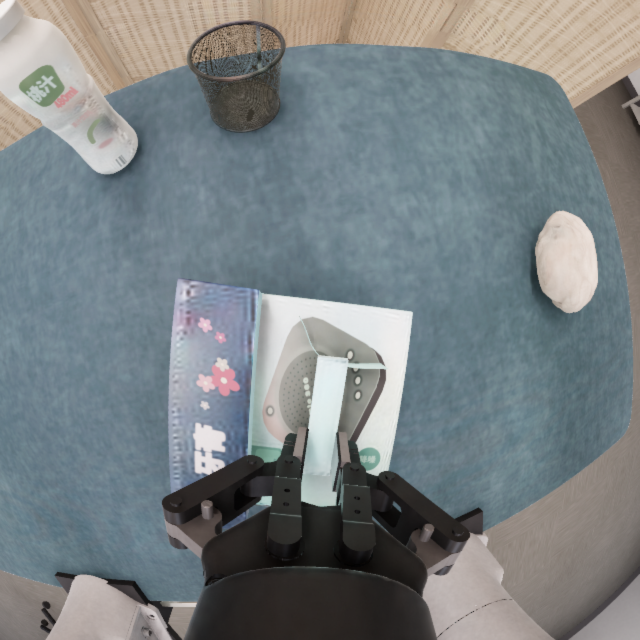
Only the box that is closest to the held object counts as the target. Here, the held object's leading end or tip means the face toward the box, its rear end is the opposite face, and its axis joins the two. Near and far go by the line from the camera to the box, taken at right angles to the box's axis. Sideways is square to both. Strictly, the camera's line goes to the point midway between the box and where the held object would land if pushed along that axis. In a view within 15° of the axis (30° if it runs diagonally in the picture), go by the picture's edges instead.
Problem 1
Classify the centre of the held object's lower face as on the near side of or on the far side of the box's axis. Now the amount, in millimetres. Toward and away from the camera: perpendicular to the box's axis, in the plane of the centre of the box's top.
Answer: 6.4 mm to the near side

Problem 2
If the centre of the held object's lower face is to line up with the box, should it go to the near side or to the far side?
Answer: far side

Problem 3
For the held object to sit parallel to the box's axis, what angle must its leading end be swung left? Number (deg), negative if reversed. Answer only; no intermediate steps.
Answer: 7

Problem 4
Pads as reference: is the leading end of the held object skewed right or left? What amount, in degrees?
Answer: 0°
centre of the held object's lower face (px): (324, 417)
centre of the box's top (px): (326, 415)
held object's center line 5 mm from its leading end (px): (324, 419)
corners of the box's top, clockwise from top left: (260, 291), (413, 311), (380, 509), (243, 504)
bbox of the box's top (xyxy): [243, 291, 413, 509]
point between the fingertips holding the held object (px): (320, 447)
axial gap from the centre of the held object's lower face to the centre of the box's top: 18.2 mm
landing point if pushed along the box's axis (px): (320, 409)
